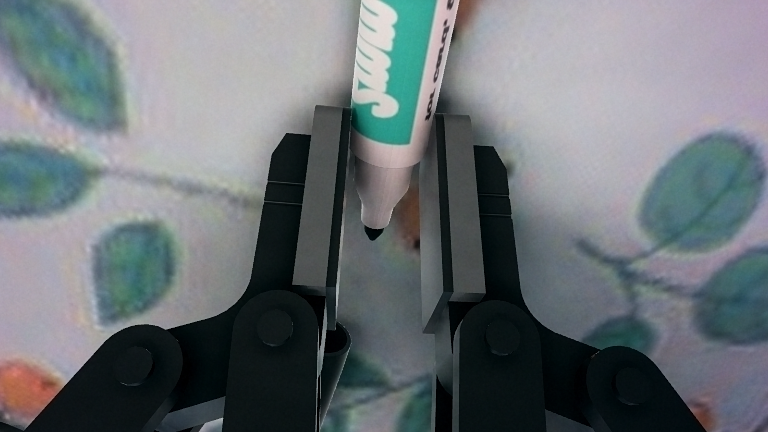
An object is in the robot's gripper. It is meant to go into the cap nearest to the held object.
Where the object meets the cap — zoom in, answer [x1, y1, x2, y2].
[250, 120, 520, 390]
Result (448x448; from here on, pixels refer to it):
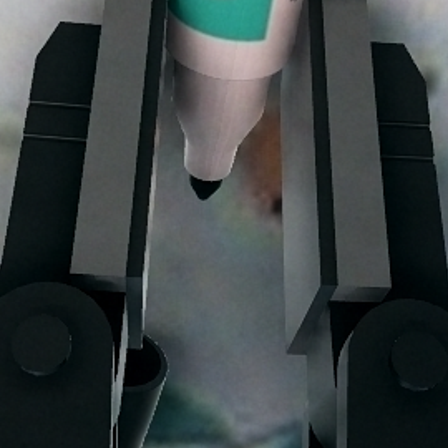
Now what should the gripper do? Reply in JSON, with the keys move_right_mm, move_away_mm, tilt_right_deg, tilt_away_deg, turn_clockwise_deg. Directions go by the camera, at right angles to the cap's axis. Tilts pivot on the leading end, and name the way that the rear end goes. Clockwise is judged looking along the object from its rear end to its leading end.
{"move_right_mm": -4.5, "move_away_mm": -2.9, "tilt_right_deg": 7, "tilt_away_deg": 15, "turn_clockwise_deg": 0}
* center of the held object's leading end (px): (203, 196)
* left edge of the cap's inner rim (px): (79, 344)
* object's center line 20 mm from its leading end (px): (220, 83)
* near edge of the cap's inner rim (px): (111, 384)
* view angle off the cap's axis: 50°
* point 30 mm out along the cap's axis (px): (170, 191)
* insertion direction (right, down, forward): [-0.28, 0.85, 0.44]
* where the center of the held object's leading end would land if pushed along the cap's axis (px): (152, 353)
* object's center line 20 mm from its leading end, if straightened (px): (244, 69)
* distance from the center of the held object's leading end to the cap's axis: 5.4 mm
